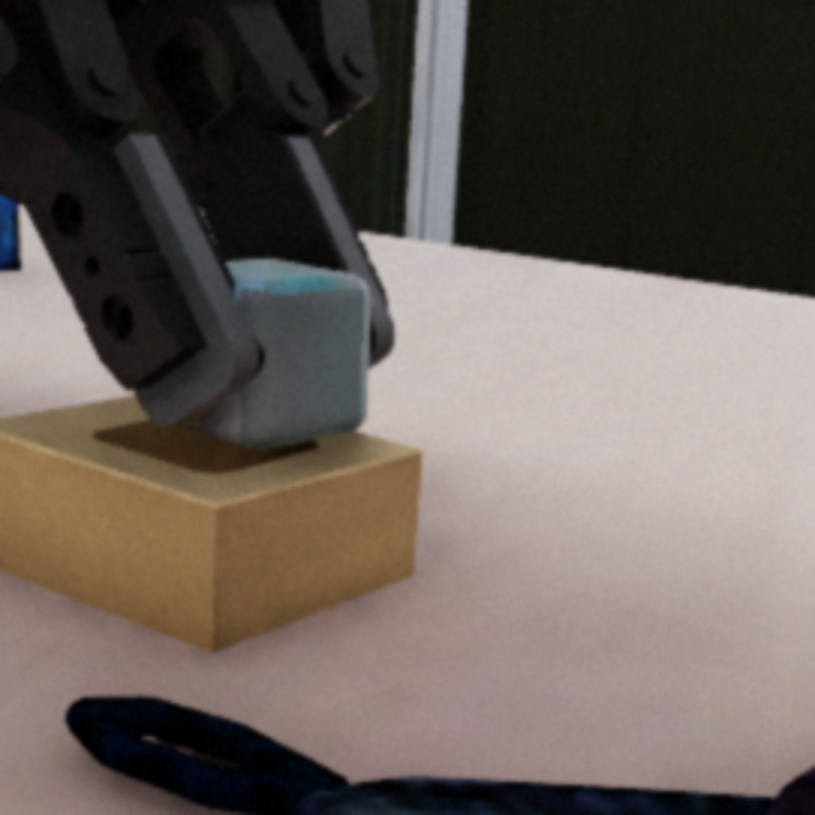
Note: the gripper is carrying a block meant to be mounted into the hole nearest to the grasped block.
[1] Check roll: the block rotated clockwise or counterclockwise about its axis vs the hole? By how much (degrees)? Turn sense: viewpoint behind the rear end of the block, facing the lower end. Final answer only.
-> Clockwise, 9°
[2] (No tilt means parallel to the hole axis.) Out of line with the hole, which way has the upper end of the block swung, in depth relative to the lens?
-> Away from the lens
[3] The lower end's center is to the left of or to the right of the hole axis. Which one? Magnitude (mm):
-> Right, 8.8 mm
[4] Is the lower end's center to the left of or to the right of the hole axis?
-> Right
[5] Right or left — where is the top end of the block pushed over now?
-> It is pushed over to the left.
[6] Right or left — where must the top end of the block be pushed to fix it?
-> It must be pushed to the right.
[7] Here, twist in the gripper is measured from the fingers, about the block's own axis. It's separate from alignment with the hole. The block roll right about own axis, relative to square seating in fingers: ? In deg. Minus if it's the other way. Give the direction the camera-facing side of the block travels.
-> -9
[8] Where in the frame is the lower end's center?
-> (264, 429)
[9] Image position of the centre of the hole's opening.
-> (207, 439)
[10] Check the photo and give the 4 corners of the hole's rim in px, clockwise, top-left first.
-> (73, 432), (202, 408), (334, 446), (212, 476)
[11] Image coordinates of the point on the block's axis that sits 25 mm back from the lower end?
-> (262, 271)
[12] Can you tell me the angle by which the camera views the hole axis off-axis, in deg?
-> 75°
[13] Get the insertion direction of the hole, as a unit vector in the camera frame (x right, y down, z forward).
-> [-0.12, 0.93, 0.36]
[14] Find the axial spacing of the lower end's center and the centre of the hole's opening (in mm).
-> 2.9 mm
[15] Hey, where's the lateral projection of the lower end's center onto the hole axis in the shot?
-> (207, 422)
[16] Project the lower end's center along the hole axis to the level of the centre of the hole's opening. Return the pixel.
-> (263, 446)
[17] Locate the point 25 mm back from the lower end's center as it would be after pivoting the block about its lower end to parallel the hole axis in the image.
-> (269, 272)
